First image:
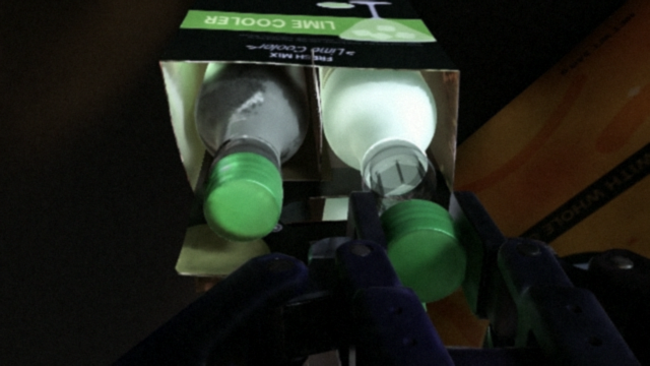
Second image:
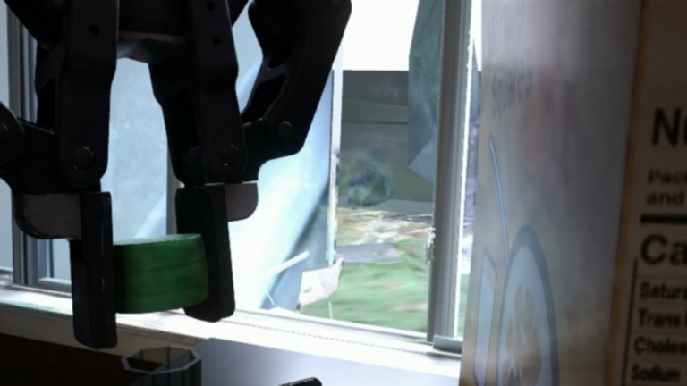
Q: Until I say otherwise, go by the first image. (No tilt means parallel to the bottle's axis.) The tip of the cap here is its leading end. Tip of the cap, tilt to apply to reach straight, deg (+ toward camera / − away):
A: 8°
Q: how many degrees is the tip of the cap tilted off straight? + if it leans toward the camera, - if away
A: -8°
